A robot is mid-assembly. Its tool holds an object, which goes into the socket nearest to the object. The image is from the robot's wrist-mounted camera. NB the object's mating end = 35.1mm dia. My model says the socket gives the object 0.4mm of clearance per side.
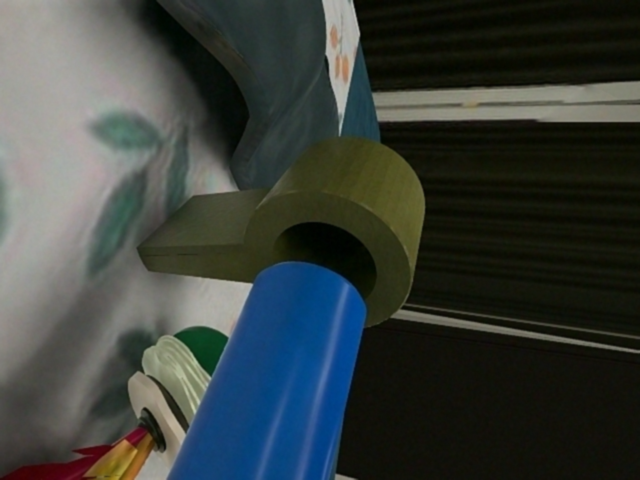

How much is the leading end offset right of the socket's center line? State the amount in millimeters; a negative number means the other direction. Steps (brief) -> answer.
Leading end at (311, 293), socket at (322, 268)
Gap along the axis ≈ 12.1 mm
Pushed straight in, it lands at (322, 269)
Its miss has a component of 0.6 px right
Scale that way ≈ 3.04 px/mm
Offset = 0.6 / 3.04 = 0.2 mm
Answer: 0.2

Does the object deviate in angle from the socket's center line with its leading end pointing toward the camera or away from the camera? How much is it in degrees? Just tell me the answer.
toward, 12°

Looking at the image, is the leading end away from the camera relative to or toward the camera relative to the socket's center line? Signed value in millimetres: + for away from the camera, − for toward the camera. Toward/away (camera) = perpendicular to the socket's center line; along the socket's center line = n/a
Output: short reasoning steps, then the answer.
Leading end at (311, 293), socket at (322, 268)
Gap along the axis ≈ 12.1 mm
Pushed straight in, it lands at (322, 269)
Its miss has a component of 0.9 px away from the camera
Scale that way ≈ 2.23 px/mm
Offset = 0.9 / 2.23 = 0.4 mm
Answer: 0.4

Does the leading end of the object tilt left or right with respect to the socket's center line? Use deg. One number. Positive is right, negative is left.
-5
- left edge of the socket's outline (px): (273, 245)
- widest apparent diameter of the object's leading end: 109 px
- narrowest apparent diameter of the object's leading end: 56 px
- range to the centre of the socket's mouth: 13.5 cm
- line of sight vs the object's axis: 59°
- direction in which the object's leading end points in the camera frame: [0.26, -0.74, 0.62]
